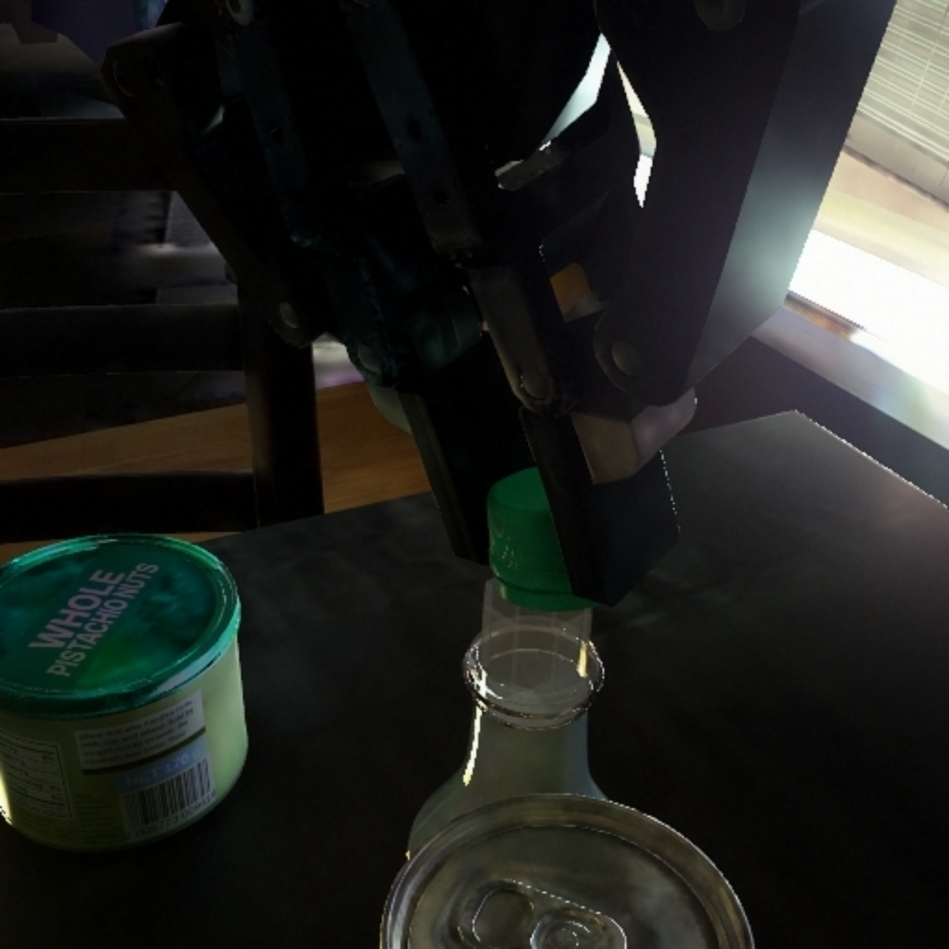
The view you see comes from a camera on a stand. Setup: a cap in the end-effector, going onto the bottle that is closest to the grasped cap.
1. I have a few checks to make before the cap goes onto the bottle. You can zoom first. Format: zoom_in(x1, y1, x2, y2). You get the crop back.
zoom_in(430, 430, 730, 730)
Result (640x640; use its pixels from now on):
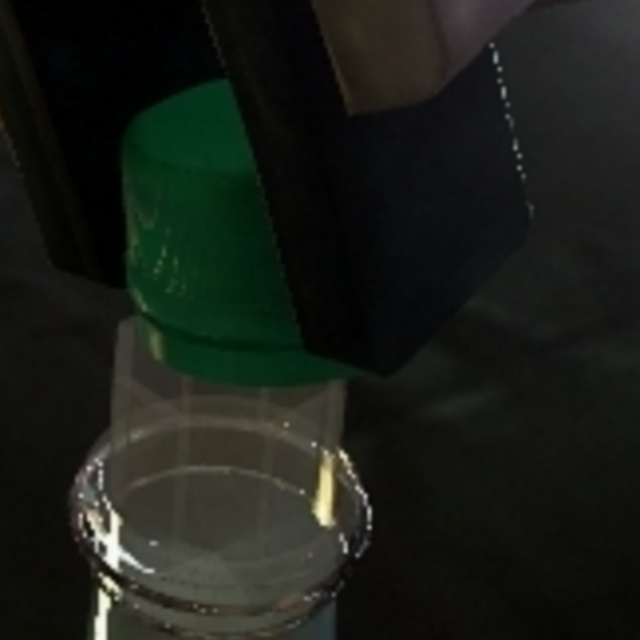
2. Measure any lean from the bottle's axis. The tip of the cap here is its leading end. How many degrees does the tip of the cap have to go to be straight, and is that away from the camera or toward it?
9°, away from the camera
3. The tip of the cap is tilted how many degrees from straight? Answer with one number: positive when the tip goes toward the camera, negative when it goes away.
+9°
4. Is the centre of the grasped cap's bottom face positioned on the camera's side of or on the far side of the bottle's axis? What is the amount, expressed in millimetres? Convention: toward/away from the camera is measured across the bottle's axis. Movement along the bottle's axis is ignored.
0 mm
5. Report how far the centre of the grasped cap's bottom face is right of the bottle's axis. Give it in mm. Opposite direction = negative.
5
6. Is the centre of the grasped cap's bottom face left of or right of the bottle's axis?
right
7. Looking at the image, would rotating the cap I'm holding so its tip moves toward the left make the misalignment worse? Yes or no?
No
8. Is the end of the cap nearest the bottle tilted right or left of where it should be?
right
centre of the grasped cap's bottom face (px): (287, 320)
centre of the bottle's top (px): (229, 357)
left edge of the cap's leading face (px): (140, 327)
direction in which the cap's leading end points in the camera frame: [0.10, 0.93, 0.34]
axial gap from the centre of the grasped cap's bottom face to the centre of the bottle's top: 4 mm
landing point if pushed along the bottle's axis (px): (283, 362)
